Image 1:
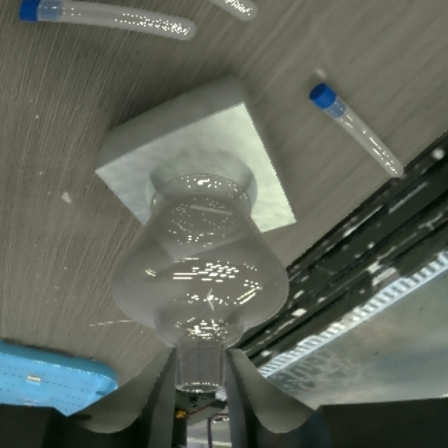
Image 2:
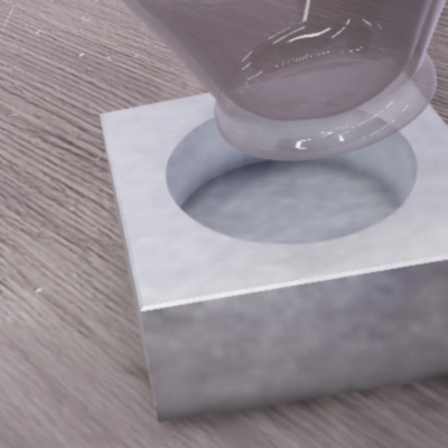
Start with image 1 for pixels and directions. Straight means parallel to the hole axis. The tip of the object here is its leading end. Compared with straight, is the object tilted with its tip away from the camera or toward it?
It's tilted with its tip toward the camera.

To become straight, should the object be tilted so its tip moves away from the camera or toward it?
It should be tilted so its tip moves away from the camera.

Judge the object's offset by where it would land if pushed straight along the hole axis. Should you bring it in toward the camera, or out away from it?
Out away from it

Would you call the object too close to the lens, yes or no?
Yes

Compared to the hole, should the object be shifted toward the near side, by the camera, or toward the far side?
Toward the far side, 8 mm.
